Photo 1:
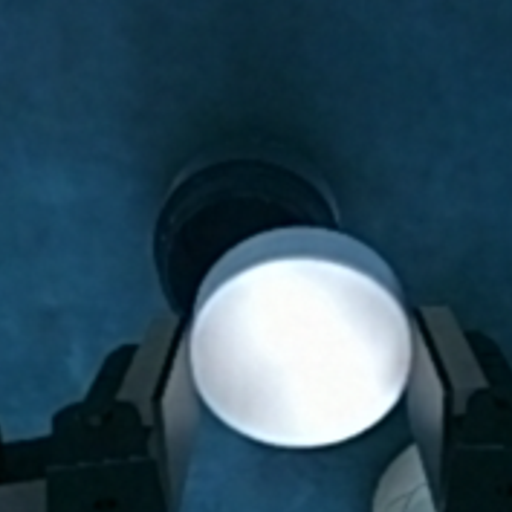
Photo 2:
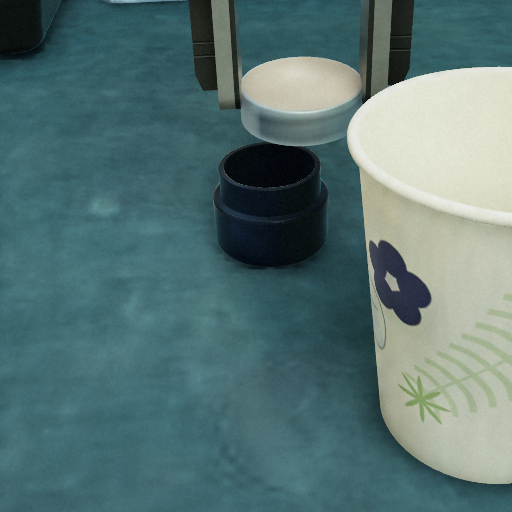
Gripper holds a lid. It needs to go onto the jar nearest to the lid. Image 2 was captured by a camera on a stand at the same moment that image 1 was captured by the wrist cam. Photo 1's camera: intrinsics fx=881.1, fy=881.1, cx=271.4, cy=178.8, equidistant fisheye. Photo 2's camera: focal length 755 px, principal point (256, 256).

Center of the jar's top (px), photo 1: (244, 271)
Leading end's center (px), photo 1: (300, 324)
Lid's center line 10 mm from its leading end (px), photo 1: (301, 352)
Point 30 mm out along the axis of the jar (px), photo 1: (235, 337)
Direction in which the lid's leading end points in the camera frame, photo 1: [0.01, -0.35, 0.94]
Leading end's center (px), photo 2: (301, 115)
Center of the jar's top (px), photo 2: (269, 164)
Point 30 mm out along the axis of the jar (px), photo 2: (266, 83)
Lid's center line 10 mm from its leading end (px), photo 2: (301, 88)
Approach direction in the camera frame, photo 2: [0.05, 0.82, 0.57]
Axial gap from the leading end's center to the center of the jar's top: 20 mm
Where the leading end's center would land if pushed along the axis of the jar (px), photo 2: (301, 167)
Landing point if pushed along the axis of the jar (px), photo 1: (299, 282)
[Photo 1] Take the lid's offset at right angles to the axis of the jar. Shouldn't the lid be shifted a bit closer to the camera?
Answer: Yes
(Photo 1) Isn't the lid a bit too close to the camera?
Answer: No
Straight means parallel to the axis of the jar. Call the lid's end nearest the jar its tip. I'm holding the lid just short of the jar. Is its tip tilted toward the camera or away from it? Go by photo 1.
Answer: Toward the camera.
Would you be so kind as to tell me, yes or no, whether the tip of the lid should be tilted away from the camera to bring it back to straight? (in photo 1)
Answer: Yes
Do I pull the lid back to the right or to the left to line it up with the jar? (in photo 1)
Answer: left
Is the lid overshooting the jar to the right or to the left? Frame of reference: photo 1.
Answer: right
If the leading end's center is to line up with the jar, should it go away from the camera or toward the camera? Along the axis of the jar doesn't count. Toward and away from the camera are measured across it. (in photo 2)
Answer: Away
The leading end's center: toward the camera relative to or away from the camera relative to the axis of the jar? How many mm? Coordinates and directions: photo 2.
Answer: Toward, 3 mm
